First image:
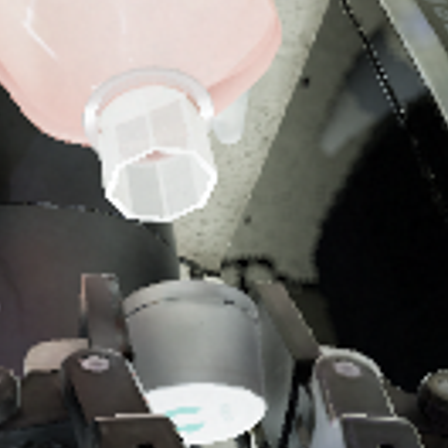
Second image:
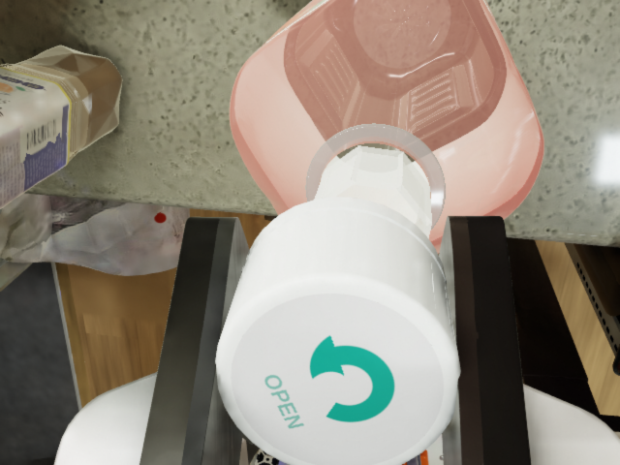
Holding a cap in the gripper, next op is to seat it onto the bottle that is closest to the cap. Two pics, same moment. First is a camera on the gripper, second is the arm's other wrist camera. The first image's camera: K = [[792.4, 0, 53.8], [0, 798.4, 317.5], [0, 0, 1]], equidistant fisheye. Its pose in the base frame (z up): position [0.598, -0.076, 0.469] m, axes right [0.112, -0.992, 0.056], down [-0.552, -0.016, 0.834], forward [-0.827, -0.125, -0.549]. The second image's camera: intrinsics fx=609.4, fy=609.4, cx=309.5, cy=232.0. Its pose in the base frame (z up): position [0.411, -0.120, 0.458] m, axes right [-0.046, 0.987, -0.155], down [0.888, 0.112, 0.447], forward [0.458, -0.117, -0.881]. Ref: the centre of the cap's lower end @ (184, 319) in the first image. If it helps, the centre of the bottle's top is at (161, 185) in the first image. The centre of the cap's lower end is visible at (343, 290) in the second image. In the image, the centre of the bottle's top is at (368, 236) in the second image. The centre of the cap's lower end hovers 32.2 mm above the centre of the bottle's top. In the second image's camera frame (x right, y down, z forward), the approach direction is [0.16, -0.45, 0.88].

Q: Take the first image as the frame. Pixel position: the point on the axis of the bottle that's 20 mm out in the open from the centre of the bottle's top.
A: (174, 254)
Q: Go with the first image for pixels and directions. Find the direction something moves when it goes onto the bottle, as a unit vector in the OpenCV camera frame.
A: [-0.06, -0.83, 0.55]
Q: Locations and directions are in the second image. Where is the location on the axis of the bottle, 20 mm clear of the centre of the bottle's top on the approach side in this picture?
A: (360, 287)
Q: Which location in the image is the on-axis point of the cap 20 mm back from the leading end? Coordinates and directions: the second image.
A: (336, 371)
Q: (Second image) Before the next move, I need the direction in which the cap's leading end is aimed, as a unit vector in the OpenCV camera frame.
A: [0.09, -0.42, 0.90]
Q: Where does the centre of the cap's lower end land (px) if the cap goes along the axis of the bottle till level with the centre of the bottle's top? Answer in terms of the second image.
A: (360, 206)
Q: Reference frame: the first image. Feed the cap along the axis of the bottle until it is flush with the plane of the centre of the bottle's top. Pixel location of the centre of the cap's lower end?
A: (164, 205)
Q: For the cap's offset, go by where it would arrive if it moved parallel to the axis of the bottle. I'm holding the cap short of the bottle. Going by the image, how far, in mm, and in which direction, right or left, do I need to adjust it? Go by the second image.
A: 3 mm, right
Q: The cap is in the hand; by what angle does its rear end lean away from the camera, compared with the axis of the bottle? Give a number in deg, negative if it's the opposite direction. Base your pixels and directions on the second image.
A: -2.5
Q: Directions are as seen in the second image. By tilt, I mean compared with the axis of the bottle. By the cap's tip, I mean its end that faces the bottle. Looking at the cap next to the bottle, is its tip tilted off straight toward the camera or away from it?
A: Its tip is tilted off away from the camera.
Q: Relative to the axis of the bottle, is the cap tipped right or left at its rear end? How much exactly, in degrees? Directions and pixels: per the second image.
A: right, 3.4°
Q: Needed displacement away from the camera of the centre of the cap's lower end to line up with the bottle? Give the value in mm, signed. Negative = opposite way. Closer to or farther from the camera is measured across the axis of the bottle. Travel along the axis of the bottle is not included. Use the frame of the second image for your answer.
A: 6
